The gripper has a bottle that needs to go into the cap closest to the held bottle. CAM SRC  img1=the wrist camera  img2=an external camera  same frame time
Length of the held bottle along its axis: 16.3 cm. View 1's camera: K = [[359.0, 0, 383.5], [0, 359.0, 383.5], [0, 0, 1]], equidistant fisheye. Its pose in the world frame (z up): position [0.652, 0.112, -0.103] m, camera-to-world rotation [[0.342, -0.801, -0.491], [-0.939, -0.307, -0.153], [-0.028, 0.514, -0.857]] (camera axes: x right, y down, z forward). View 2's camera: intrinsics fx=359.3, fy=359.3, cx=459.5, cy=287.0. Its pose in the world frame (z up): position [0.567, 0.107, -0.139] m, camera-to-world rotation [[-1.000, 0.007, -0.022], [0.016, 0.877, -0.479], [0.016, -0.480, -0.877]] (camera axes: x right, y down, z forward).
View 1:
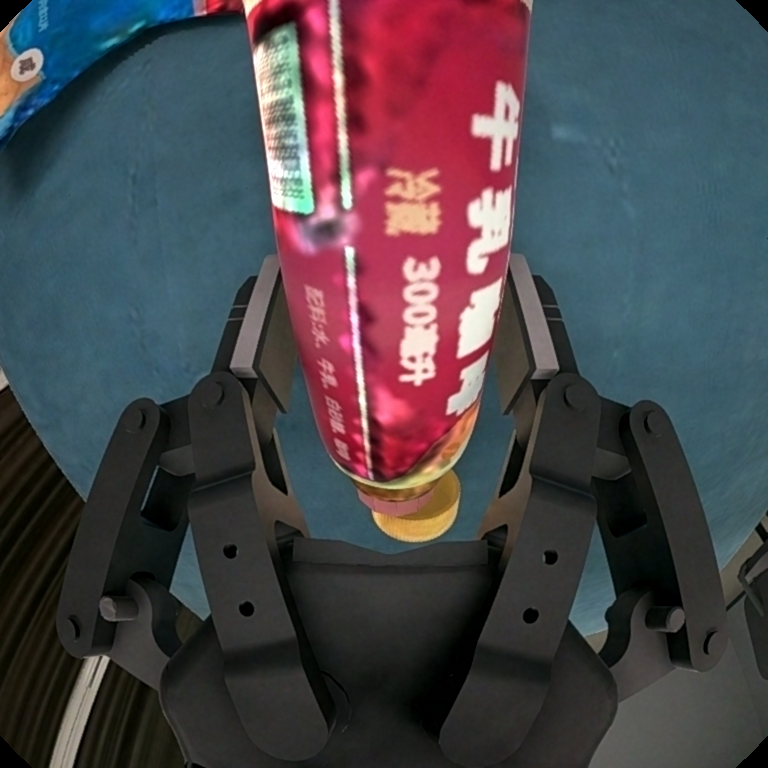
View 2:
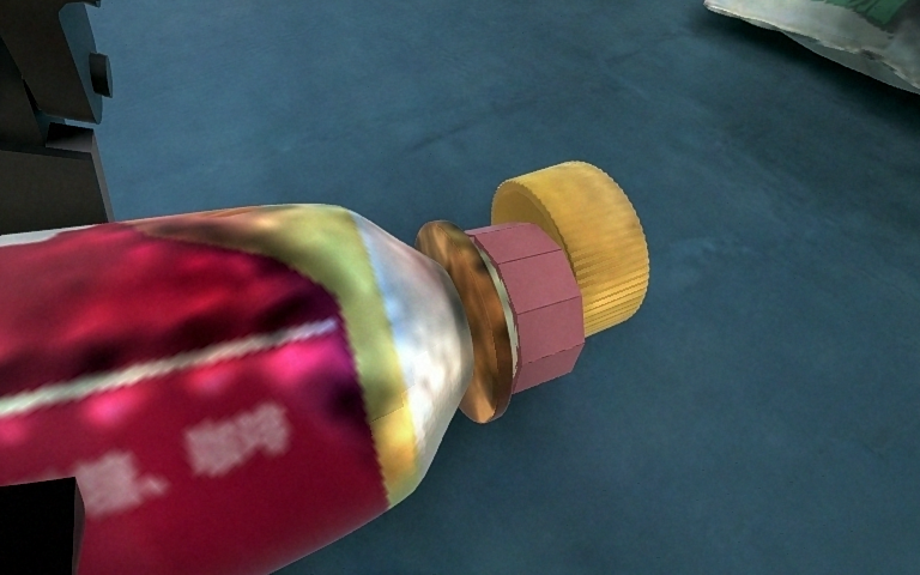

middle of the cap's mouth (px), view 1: (415, 485)
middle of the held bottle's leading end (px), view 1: (395, 482)
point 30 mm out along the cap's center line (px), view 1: (417, 429)
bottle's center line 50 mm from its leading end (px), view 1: (395, 392)
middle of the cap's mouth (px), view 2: (527, 265)
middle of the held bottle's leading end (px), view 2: (530, 299)
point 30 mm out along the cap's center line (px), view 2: (398, 312)
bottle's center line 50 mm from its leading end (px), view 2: (264, 375)
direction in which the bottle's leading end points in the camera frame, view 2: [0.91, -0.23, 0.35]
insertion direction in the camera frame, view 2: [0.92, -0.33, 0.20]
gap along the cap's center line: 4 mm
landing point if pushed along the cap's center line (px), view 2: (547, 292)
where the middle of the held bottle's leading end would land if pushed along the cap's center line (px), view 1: (395, 488)

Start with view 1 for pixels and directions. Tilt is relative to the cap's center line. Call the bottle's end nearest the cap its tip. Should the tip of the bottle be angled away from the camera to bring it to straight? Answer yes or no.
no

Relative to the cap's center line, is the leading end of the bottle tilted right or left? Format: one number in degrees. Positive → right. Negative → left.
-1

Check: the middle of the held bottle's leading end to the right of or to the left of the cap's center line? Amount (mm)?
left, 8 mm

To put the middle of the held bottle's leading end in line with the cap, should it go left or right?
right

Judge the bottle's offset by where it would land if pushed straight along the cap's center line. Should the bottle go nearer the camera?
No

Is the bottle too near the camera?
Yes

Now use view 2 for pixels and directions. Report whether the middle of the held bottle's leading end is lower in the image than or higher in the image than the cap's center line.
lower

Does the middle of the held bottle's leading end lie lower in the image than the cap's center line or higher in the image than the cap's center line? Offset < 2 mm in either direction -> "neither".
lower
